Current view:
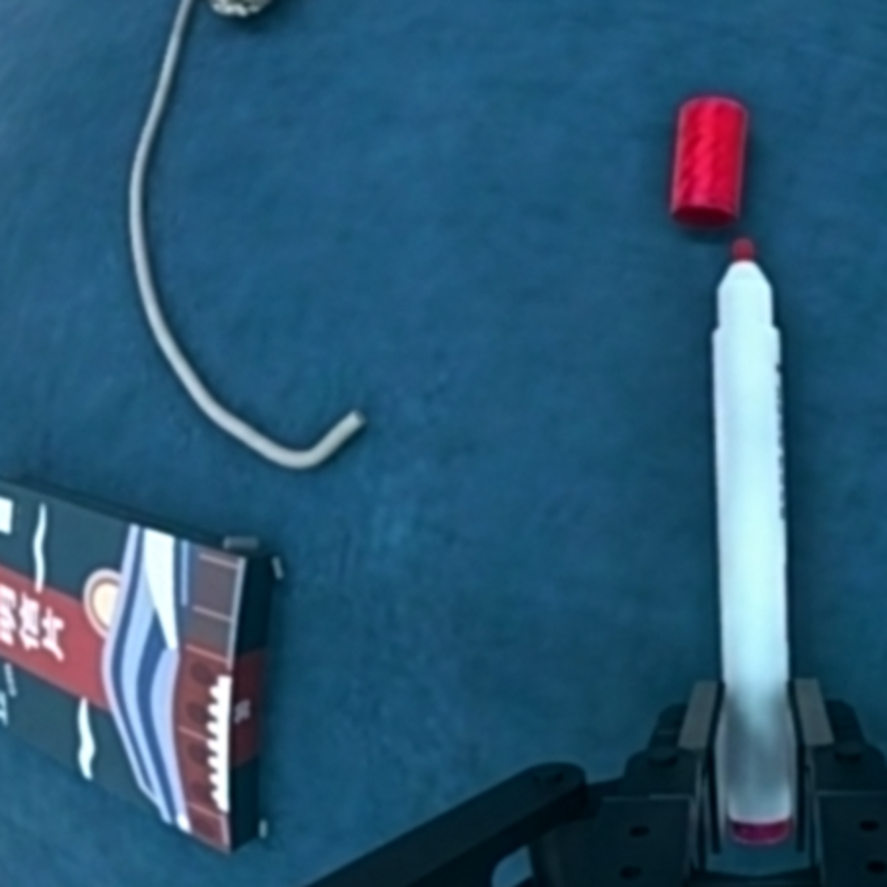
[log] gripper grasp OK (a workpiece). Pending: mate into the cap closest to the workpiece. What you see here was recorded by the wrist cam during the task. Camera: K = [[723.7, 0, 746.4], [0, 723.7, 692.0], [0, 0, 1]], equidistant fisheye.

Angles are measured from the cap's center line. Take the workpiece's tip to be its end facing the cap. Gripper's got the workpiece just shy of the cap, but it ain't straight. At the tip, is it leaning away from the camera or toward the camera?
Away

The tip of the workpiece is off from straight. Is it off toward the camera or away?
away

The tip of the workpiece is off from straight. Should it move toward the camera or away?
toward

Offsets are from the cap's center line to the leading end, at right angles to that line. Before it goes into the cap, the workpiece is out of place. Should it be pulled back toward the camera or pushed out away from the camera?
Pushed out

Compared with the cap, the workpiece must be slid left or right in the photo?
Left

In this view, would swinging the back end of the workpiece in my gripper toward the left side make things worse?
No

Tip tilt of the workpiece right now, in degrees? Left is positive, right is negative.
+5°

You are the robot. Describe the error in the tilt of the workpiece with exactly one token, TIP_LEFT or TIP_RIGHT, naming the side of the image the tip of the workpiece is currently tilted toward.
TIP_LEFT
